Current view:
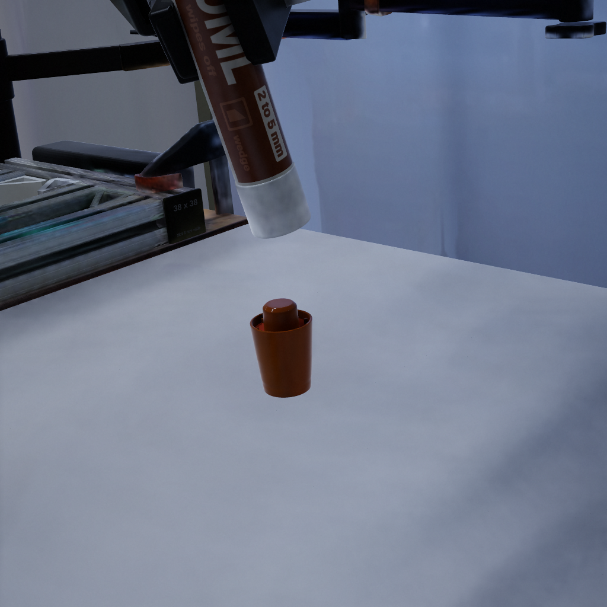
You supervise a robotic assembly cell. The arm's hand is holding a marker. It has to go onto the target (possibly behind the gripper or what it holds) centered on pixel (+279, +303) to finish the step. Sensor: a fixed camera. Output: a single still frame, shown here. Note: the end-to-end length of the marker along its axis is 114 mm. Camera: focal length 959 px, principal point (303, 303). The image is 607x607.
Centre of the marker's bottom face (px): (281, 224)
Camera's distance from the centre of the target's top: 28.6 cm
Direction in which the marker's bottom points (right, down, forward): [0.29, 0.85, 0.44]
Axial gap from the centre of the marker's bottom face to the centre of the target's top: 24 mm
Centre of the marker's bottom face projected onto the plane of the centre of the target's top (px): (288, 300)
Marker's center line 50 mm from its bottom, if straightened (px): (265, 48)
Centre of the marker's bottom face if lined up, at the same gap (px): (271, 226)
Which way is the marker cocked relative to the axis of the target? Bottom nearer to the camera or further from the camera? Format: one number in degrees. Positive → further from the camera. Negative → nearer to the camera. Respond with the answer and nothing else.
6
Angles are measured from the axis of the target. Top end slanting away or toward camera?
toward
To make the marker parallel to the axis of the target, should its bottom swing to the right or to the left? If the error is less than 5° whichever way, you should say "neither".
Left
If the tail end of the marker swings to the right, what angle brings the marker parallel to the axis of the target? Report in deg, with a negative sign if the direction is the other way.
12
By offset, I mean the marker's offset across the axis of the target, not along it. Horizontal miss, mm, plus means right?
3 mm
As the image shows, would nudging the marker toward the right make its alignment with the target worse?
Yes
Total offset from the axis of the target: 3 mm
